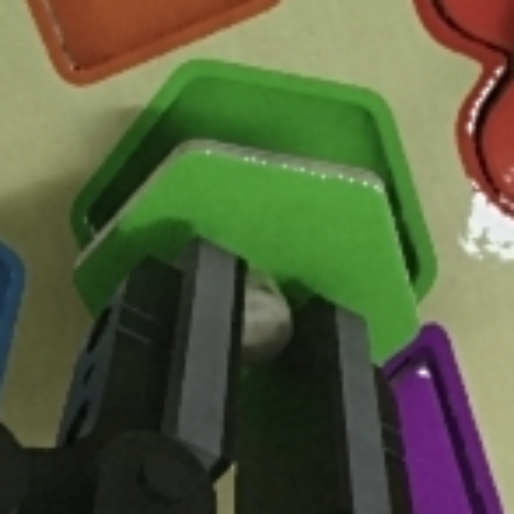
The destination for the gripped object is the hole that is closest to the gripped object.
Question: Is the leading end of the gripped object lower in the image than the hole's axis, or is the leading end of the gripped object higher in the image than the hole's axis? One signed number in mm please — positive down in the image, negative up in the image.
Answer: +3.6

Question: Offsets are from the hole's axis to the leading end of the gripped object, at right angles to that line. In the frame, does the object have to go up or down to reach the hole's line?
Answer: It has to go up in the frame.

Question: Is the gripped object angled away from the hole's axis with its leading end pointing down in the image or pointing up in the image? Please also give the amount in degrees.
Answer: up, 22°

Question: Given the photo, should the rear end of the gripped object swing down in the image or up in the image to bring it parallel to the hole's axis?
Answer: up

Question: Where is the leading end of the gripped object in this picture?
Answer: (248, 288)

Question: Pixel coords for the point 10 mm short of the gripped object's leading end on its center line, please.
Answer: (248, 332)

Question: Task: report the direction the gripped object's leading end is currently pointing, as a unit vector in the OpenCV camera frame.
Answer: [0.06, -0.66, 0.75]

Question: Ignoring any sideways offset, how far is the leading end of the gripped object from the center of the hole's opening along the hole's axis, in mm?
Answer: Hard to tell from nearly end-on: roughly 5 to 21 mm. A look from the side would help.

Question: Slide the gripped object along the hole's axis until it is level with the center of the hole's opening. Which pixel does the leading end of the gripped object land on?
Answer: (249, 267)
